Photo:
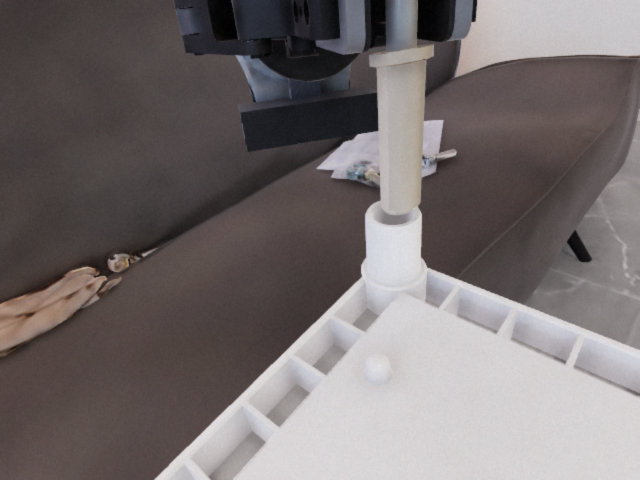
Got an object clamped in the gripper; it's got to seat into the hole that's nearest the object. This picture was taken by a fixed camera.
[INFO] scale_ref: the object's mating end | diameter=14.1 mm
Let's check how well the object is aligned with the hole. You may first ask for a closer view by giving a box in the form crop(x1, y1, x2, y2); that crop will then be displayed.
crop(300, 50, 540, 290)
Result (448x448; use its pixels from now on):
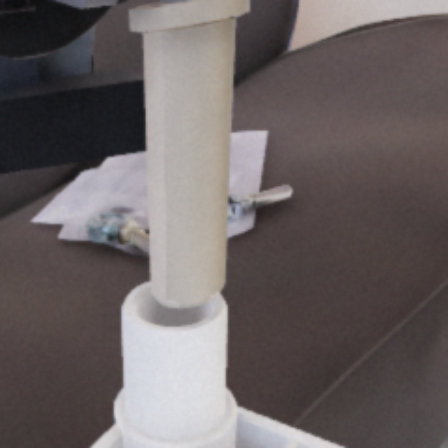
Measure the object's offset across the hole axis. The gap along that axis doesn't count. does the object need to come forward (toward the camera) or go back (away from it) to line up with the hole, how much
back, 2.9 mm
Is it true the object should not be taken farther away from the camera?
No
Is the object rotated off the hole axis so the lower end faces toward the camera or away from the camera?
Toward
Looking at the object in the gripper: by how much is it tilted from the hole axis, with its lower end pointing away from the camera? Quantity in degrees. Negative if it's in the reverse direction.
-7
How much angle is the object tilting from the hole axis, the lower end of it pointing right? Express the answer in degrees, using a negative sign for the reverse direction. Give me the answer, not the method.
+2
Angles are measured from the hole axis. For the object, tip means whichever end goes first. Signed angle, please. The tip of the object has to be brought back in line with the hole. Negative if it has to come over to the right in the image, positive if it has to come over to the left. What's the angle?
2°
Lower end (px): (187, 297)
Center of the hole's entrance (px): (173, 302)
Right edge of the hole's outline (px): (214, 302)
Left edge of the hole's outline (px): (133, 303)
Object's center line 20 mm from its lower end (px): (183, 194)
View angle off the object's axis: 63°
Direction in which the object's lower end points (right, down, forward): [0.13, 0.86, 0.49]
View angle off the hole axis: 56°
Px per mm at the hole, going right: 5.3
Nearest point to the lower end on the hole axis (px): (173, 289)
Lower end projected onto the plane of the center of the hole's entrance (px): (187, 311)
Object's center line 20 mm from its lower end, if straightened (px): (187, 199)
